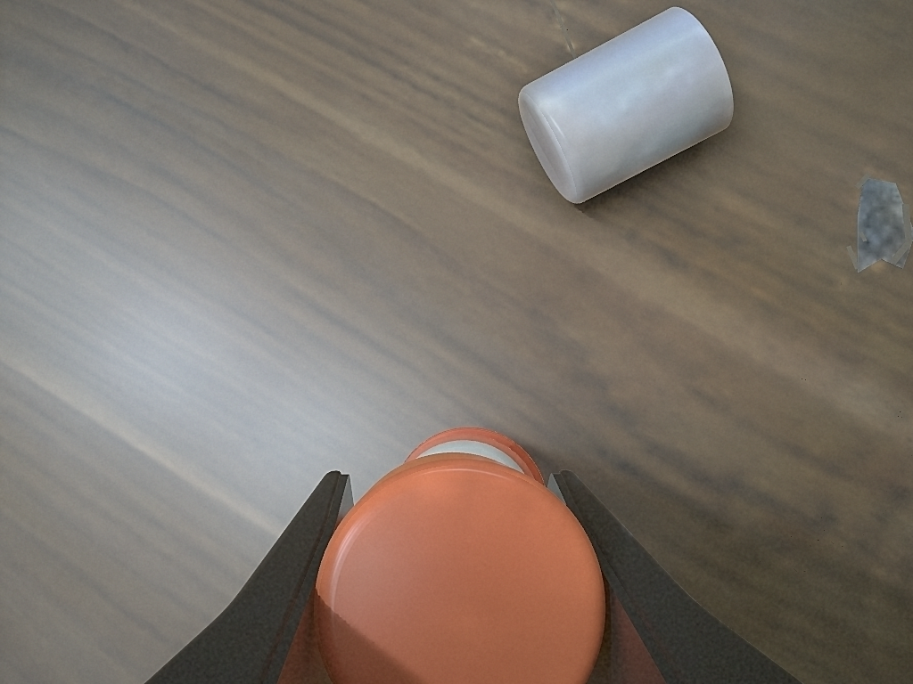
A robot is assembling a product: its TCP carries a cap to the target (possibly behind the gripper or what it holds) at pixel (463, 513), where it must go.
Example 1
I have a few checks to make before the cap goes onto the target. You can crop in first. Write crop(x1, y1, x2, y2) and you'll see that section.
crop(330, 344, 670, 684)
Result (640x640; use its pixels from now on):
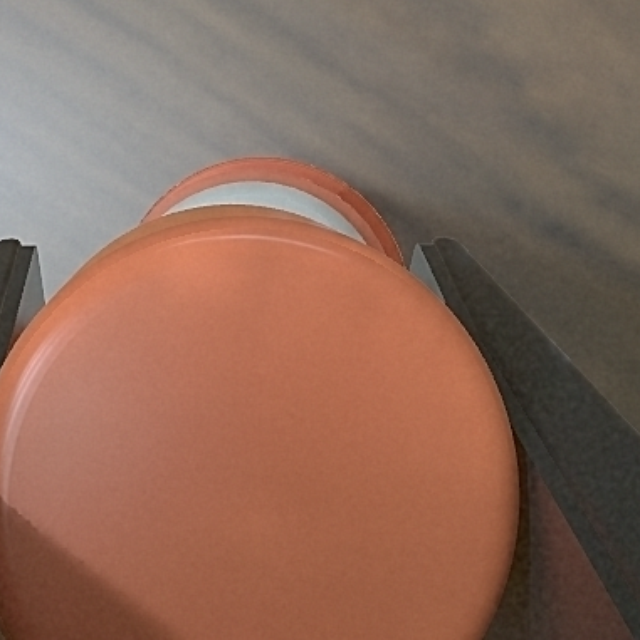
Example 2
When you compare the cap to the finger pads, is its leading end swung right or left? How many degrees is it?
0 deg
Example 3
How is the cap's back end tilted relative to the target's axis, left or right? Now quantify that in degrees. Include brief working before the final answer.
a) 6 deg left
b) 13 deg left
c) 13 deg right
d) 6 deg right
Leading end at (232, 420)
20 mm back along its center line: (243, 482)
If it were straight, that would be at (204, 476)
The difference has a component of 39.6 px right
At about 19.61 px/mm, that's 39.6 / 19.61 = 2.0 mm
Its back end leans asin(2.0 / 20) = 6° that way, so its leading end points left
Answer: d
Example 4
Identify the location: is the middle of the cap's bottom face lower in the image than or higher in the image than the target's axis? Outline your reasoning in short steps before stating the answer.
Leading end at (232, 420), target at (251, 319)
Gap along the axis ≈ 30.3 mm
Pushed straight on, it lands at (259, 368)
Its miss has a component of 48.5 px down in the image
Scale that way ≈ 12.39 px/mm
Offset = 48.5 / 12.39 = 3.9 mm
Answer: Lower
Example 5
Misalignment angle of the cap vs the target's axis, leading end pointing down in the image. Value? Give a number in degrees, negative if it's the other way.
-1
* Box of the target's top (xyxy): [115, 182, 388, 460]
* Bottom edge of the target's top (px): (251, 461)
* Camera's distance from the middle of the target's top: 13.5 cm
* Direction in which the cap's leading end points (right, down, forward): [-0.03, 0.11, 0.99]
